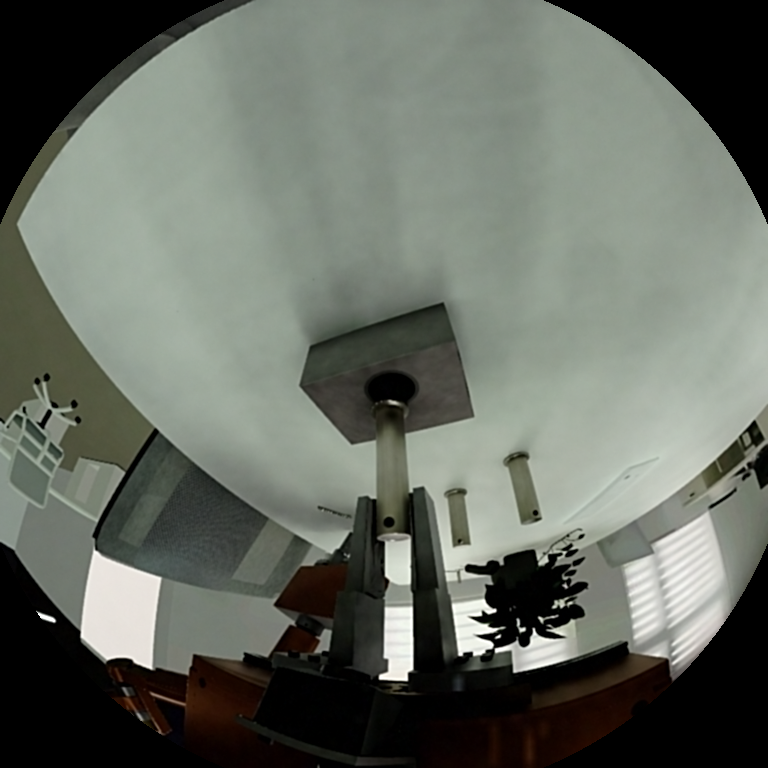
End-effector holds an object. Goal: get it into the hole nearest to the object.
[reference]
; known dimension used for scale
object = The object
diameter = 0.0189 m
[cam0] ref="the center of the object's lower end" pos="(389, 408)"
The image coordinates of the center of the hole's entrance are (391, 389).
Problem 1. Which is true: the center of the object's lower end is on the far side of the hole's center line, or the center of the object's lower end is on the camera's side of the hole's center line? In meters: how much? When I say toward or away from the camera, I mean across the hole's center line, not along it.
far side, 0.013 m

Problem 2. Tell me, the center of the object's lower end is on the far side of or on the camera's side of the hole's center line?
far side

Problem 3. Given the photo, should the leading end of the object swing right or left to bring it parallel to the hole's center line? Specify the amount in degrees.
right, 0.9°

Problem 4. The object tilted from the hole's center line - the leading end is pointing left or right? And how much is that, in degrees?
left, 0.9°
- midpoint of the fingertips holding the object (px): (396, 502)
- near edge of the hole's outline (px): (391, 373)
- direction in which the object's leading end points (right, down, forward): [-0.02, -0.72, 0.69]
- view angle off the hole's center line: 48.0°

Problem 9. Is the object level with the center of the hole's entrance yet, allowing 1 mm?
yes
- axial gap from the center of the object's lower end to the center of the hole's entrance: 0.000 m
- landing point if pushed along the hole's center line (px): (389, 408)
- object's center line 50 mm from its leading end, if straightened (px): (391, 506)
